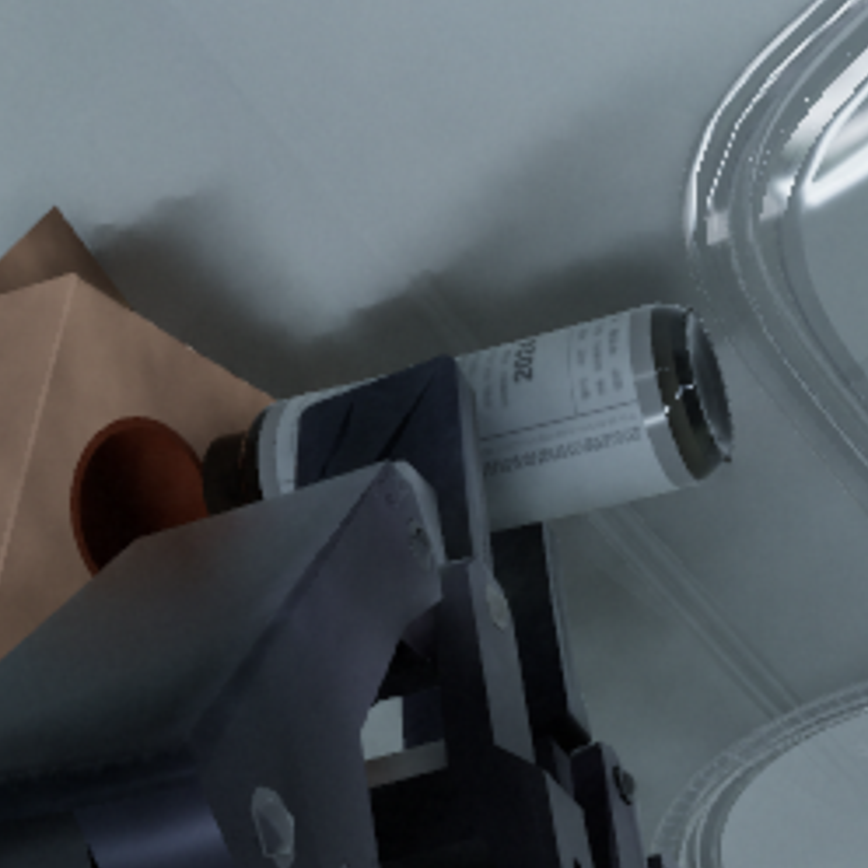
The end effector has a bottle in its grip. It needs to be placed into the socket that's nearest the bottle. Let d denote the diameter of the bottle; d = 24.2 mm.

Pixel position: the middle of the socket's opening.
[147, 514]
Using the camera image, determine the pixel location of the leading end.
[237, 495]
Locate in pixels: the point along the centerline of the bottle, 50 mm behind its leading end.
[564, 422]
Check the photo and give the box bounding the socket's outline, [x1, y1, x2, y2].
[78, 427, 210, 602]
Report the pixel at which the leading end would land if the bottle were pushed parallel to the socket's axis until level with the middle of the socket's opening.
[212, 498]
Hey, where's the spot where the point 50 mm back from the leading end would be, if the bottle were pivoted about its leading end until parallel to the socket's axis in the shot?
[533, 444]
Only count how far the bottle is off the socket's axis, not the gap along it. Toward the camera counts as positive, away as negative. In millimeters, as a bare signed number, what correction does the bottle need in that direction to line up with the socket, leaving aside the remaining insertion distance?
13.4
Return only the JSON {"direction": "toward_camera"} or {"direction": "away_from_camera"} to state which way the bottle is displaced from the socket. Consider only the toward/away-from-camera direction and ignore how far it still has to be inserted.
{"direction": "away_from_camera"}
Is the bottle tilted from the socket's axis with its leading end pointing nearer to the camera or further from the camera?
nearer
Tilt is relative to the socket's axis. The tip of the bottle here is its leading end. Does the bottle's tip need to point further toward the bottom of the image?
No
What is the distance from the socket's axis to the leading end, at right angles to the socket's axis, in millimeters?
13.4 mm
